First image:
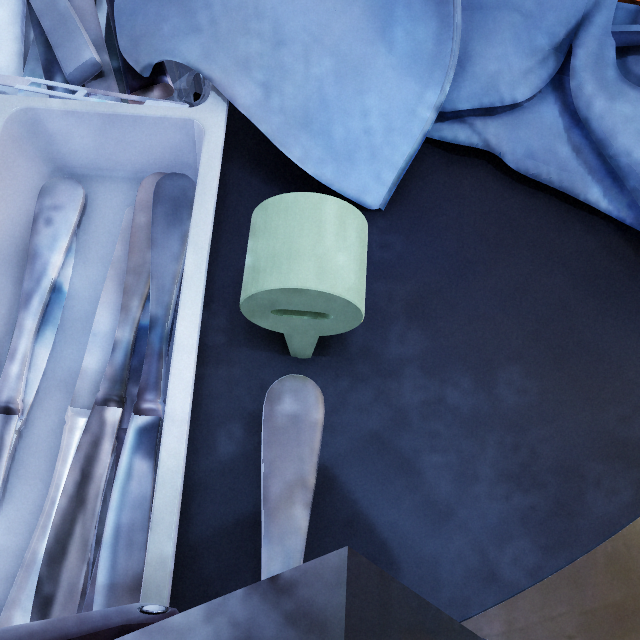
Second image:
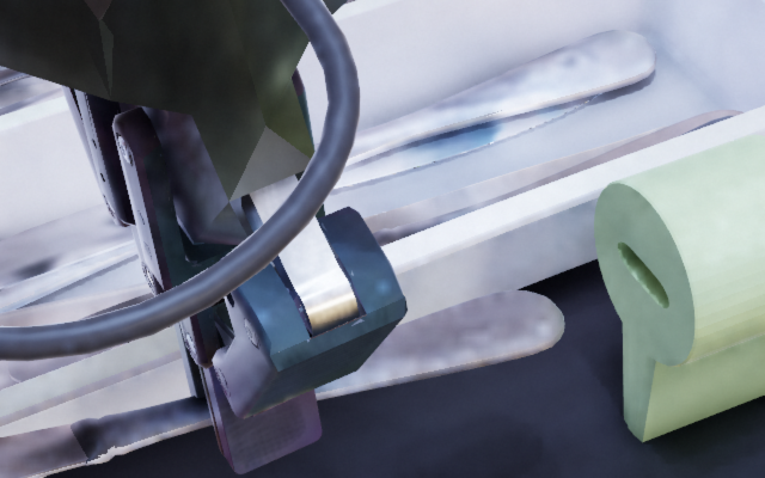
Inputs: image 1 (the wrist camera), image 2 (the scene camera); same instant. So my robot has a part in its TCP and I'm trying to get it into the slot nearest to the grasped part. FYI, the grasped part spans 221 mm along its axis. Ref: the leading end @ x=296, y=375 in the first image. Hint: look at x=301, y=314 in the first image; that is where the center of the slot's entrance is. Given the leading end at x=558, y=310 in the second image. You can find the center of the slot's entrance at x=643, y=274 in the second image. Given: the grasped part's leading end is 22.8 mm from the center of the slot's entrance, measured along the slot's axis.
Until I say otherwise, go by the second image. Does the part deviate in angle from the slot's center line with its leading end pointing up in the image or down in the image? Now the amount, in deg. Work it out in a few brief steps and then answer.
Leading end at x=558, y=310
50 mm back along its center line: x=366, y=364
If it were straight, that would be at x=365, y=380
The difference has a component of 14.8 px up in the image
At about 4.47 px/mm, that's 14.8 / 4.47 = 3.3 mm
Its tail end leans asin(3.3 / 50) = 4° that way, so its leading end points down in the image
Final answer: Down, 4 degrees
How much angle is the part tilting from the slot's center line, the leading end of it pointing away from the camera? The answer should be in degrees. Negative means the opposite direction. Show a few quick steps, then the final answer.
If it were straight, the part would be seen about 68° from end-on
It's seen about 63° from end-on
Its tail end leans 68 - 63 = 5° closer to the camera, so its leading end points farther from the camera
Final answer: 5
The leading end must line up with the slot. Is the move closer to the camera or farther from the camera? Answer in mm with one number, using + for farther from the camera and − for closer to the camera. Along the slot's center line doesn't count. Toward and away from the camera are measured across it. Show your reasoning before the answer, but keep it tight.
The second image: leading end at x=558, y=310, slot at x=643, y=274
The first image: leading end at x=296, y=375, slot at x=301, y=314
Let g be the gap along the axis, d the offset away from the second image's camera, and s the offset downward in the second image
s ≈ 1.1 mm
In the second image it looks 21.1 mm out along the axis: 0.91 g + 0.42 d = 21.1
In the first image it looks 0.1 mm across the axis (right is positive): -0.66 d + 0.75 s = 0.1
Solving: g = 22.7 mm, d = 1.1 mm
Final answer: -1.1
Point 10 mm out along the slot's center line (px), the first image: x=299, y=339
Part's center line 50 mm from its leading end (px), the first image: x=284, y=523
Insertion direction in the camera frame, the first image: [0.07, -0.92, 0.37]
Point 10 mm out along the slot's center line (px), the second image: x=606, y=288
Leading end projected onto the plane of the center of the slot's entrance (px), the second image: x=642, y=279
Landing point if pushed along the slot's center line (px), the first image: x=301, y=316
